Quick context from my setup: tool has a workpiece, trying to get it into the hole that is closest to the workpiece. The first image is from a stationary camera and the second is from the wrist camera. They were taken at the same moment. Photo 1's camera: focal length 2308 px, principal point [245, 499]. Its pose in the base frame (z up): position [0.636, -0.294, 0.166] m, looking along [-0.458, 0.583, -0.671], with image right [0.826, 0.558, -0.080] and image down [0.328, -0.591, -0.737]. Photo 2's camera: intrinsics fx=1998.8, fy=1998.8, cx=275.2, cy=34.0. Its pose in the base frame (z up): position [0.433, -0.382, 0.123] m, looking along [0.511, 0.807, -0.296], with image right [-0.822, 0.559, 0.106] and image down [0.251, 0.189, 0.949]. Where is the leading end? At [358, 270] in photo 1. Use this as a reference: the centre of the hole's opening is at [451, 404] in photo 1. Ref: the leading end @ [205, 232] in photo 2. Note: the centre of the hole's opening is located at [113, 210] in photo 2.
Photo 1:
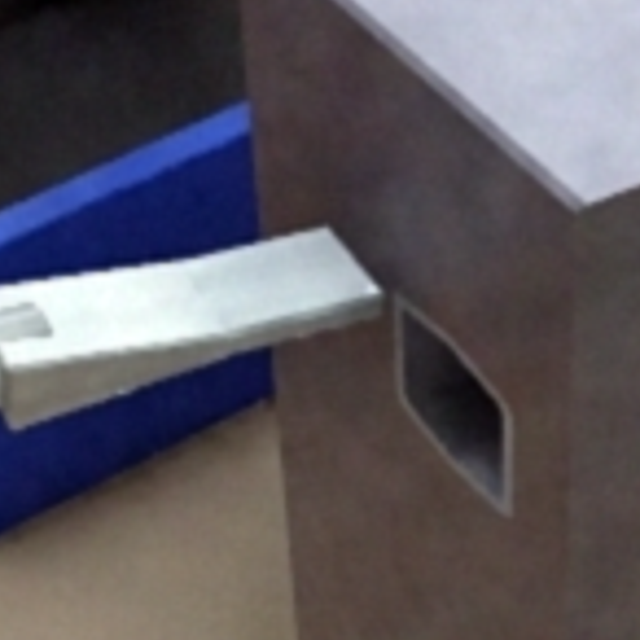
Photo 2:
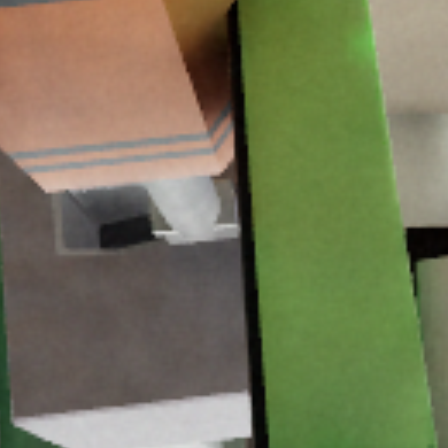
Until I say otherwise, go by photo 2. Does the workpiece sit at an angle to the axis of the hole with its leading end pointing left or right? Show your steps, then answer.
Leading end at [205, 232]
50 mm back along its center line: [176, 176]
If it were straight, that would be at [137, 131]
The difference has a component of 38.5 px right
At about 10.5 px/mm, that's 38.5 / 10.5 = 3.7 mm
Its rear end leans asin(3.7 / 50) = 4° that way, so its leading end points left
Answer: Left
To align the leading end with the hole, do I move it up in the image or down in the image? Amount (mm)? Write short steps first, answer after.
Leading end at [205, 232], hole at [113, 210]
Gap along the axis ≈ 0.6 mm
Pushed straight in, it lands at [205, 233]
Its miss has a component of 25.4 px down in the image
Scale that way ≈ 8.26 px/mm
Offset = 25.4 / 8.26 = 3.1 mm
Answer: Up, 3.1 mm
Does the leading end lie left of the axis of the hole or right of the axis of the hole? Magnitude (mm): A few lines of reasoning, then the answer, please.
Leading end at [205, 232], hole at [113, 210]
Gap along the axis ≈ 0.6 mm
Pushed straight in, it lands at [205, 233]
Its miss has a component of 93.1 px right
Scale that way ≈ 8.31 px/mm
Offset = 93.1 / 8.31 = 11.2 mm
Answer: Right, 11.2 mm
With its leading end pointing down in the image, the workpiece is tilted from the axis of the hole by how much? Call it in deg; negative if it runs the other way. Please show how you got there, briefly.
Leading end at [205, 232]
50 mm back along its center line: [176, 176]
If it were straight, that would be at [137, 131]
The difference has a component of 44.7 px down in the image
At about 10.34 px/mm, that's 44.7 / 10.34 = 4.3 mm
Its rear end leans asin(4.3 / 50) = 5° that way, so its leading end points up in the image
Answer: -5
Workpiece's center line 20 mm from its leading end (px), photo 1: [75, 339]
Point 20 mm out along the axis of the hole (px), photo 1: [174, 516]
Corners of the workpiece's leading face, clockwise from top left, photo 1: [329, 222], [388, 294], [387, 319], [328, 247]
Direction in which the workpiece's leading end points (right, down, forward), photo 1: [0.92, -0.25, 0.31]
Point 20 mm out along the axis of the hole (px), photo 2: [82, 173]
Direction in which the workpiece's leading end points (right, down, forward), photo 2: [0.02, 0.20, 0.98]
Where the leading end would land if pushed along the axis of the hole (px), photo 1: [366, 266]
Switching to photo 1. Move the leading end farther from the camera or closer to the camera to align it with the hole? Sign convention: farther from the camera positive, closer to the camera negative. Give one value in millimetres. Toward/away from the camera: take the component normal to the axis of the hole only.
-5.2
